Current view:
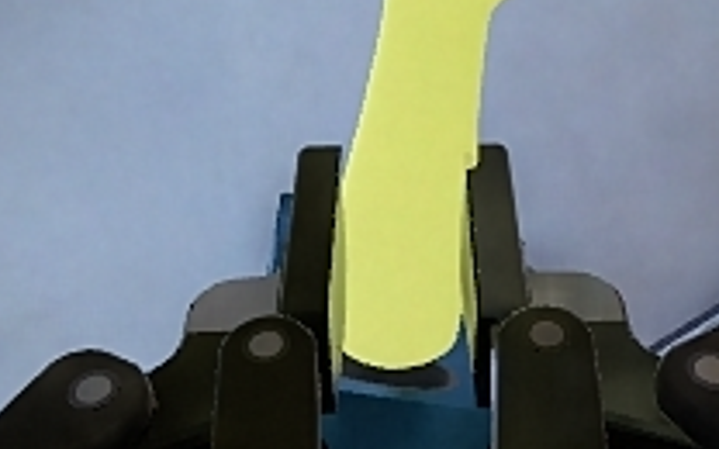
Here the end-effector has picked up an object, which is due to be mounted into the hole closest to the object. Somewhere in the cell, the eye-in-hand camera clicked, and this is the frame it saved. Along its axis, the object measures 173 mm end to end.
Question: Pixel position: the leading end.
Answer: (390, 362)
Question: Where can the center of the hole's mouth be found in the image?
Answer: (377, 366)
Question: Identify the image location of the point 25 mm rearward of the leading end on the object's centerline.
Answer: (402, 286)
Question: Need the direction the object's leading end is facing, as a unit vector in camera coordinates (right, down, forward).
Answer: [-0.11, 0.67, 0.74]
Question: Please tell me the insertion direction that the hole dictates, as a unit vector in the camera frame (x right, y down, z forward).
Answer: [-0.22, 0.92, 0.34]
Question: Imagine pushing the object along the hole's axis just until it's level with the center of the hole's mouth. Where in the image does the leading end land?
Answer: (387, 372)
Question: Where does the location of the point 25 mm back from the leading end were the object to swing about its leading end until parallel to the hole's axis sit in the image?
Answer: (418, 246)
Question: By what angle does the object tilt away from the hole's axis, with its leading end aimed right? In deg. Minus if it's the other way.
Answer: 2
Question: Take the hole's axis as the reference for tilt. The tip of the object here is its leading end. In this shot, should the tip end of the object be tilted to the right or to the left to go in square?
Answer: It should be tilted to the left.
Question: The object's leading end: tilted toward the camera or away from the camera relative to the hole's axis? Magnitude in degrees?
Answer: 28 degrees away
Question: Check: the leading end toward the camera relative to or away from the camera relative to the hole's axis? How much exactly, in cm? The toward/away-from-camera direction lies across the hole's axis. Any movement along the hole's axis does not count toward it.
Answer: 0.15 cm toward
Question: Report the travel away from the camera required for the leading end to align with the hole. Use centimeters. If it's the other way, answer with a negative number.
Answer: 0.15
